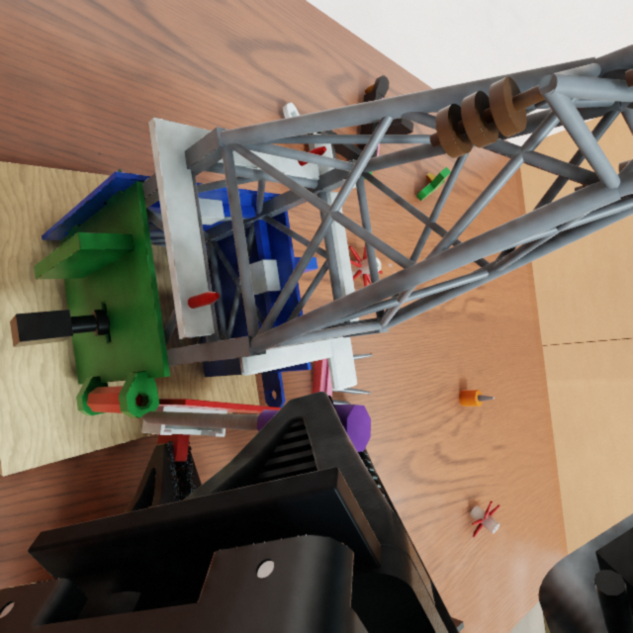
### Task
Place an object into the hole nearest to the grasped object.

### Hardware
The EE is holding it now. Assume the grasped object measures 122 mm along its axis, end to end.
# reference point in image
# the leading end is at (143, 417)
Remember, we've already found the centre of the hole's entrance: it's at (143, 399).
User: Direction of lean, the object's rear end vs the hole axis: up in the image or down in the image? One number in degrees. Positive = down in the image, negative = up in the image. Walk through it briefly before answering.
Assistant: Leading end at (143, 417)
50 mm back along its center line: (213, 420)
If it were straight, that would be at (197, 419)
The difference has a component of 0.8 px down in the image
At about 2.48 px/mm, that's 0.8 / 2.48 = 0.3 mm
Its rear end leans asin(0.3 / 50) = 0° that way
=> 0
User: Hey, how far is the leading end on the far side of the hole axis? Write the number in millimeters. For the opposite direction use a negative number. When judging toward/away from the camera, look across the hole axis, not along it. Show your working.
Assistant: Leading end at (143, 417), hole at (143, 399)
Gap along the axis ≈ 4.1 mm
Pushed straight in, it lands at (140, 416)
Its miss has a component of 1.7 px toward the camera
Scale that way ≈ 1.97 px/mm
Offset = 1.7 / 1.97 = 0.9 mm
=> -0.9
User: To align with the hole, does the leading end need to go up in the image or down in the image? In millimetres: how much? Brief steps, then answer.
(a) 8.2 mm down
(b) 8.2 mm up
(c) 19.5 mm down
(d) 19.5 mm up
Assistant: Leading end at (143, 417), hole at (143, 399)
Gap along the axis ≈ 4.1 mm
Pushed straight in, it lands at (140, 416)
Its miss has a component of 17.1 px down in the image
Scale that way ≈ 2.08 px/mm
Offset = 17.1 / 2.08 = 8.2 mm
=> b
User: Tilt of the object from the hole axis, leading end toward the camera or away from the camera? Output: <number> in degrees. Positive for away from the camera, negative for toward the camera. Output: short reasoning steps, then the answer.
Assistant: If it were straight, the object would be seen about 25° from end-on
It's seen about 33° from end-on
Its rear end leans 33 - 25 = 8° away from the camera, so its leading end points toward the camera
=> -8
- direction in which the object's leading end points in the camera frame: [-0.80, 0.10, 0.59]
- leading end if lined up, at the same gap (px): (147, 399)
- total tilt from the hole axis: 9°
